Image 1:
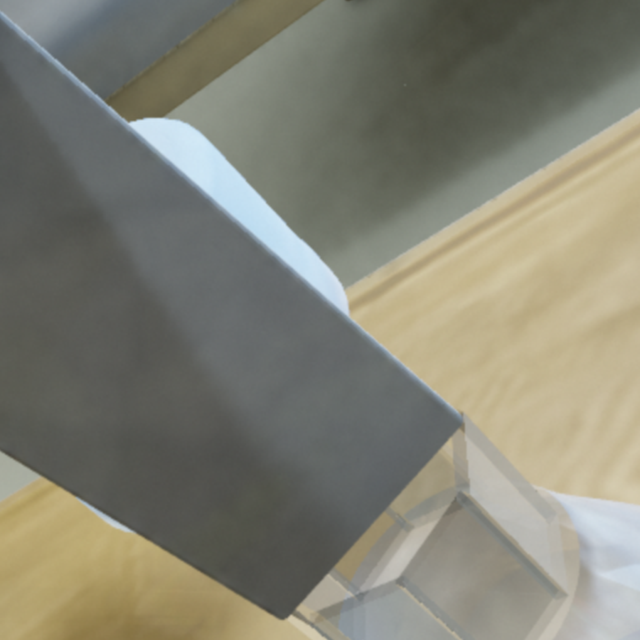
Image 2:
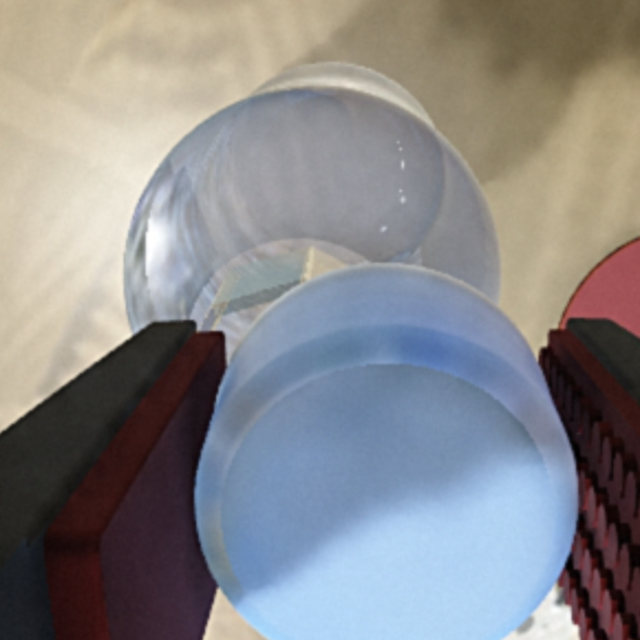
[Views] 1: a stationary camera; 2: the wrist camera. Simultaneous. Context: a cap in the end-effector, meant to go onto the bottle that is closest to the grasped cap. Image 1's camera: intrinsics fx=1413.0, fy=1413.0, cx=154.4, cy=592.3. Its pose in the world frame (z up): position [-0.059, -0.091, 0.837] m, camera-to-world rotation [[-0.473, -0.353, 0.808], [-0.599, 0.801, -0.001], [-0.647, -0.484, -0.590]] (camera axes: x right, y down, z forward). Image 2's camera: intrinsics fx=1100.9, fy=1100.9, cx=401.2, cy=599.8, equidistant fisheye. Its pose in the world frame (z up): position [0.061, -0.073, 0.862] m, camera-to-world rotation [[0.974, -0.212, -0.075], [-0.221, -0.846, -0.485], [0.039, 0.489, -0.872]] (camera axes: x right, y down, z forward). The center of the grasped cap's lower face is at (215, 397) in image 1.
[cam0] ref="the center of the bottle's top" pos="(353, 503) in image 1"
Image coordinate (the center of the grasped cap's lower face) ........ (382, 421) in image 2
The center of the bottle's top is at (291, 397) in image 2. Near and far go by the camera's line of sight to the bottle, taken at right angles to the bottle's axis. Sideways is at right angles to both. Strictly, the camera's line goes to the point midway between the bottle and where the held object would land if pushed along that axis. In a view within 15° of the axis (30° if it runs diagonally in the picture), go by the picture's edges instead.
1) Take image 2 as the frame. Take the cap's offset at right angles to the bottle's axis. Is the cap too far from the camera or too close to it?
Too close to the camera, by 3 mm.

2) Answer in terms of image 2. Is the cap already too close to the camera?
Yes

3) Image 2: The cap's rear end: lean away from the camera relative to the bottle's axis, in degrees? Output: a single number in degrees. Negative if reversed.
0.9
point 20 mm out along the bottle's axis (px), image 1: (225, 385)
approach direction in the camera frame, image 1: [0.65, 0.48, 0.59]
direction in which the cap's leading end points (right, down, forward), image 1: [0.63, 0.49, 0.60]
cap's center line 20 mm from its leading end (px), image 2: (387, 509)
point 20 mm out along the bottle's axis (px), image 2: (280, 466)
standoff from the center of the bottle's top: 14 mm
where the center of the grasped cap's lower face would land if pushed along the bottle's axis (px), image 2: (379, 378)
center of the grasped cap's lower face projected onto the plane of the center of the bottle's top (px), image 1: (298, 472)

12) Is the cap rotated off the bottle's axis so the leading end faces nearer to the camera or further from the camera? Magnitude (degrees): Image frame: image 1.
further, 0.4°
